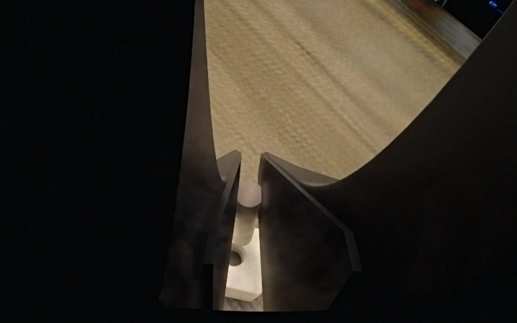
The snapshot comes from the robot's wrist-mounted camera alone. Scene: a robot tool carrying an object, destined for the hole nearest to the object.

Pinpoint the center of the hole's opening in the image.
[234, 254]
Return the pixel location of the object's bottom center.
[241, 236]
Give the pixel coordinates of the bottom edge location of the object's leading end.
[241, 246]
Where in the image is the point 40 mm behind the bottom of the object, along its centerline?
[247, 202]
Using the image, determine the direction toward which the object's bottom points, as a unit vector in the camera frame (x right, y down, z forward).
[-0.09, 0.45, 0.89]
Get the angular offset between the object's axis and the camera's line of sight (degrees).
16°
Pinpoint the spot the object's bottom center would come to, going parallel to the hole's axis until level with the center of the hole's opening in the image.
[238, 242]
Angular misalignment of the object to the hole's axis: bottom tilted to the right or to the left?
Right
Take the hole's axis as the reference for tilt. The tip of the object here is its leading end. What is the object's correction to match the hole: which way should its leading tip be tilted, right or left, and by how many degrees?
Left, 4 degrees
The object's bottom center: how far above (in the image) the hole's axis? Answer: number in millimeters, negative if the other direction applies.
+5.4
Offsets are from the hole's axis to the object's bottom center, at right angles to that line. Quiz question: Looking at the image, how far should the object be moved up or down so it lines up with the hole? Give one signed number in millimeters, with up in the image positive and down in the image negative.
-5.4 mm
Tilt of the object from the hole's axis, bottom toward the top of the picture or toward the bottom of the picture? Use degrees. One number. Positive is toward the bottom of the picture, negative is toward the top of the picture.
0
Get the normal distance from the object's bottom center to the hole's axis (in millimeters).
5.7 mm
